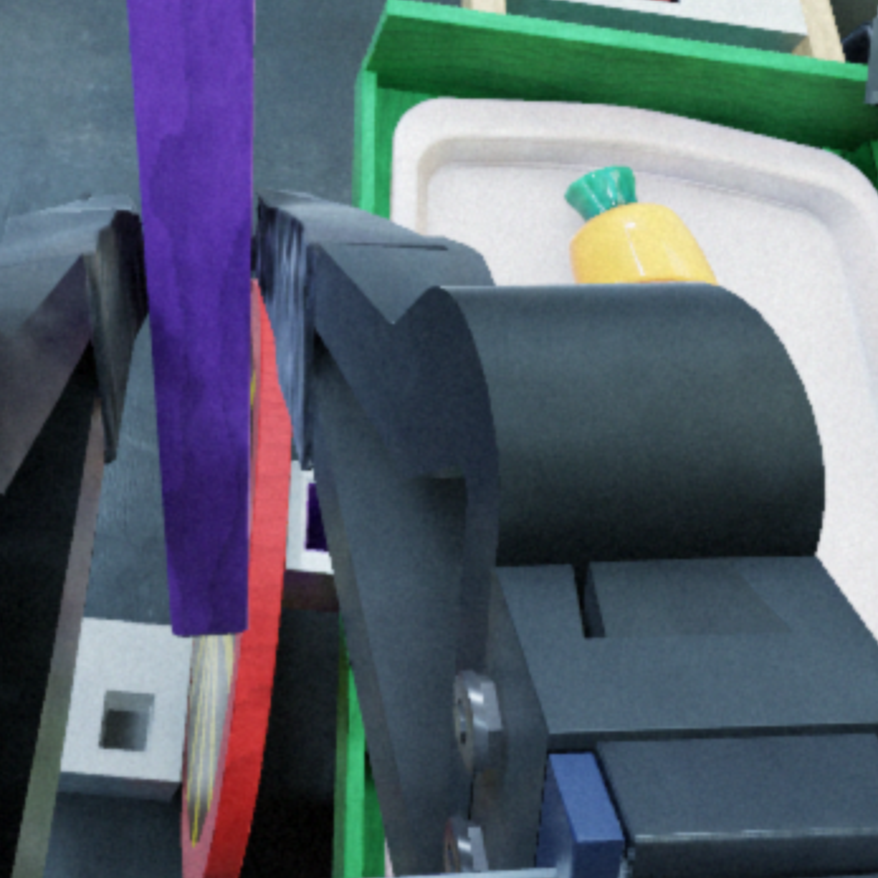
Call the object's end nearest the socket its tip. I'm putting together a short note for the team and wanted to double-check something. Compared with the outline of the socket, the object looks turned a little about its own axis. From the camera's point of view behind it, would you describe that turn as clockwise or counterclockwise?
Counterclockwise
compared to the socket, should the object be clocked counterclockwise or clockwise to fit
clockwise
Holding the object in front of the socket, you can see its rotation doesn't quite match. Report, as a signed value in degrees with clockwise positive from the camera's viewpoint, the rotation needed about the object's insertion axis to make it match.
+6 degrees
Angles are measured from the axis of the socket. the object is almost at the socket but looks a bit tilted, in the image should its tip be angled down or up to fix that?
its tip should be angled up.
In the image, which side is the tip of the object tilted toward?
Right
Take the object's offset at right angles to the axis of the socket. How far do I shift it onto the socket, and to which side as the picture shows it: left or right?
7 mm to the left
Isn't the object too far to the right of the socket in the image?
Yes
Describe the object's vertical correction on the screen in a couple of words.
Move it up
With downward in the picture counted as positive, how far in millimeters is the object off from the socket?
+6 mm
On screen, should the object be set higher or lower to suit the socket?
higher
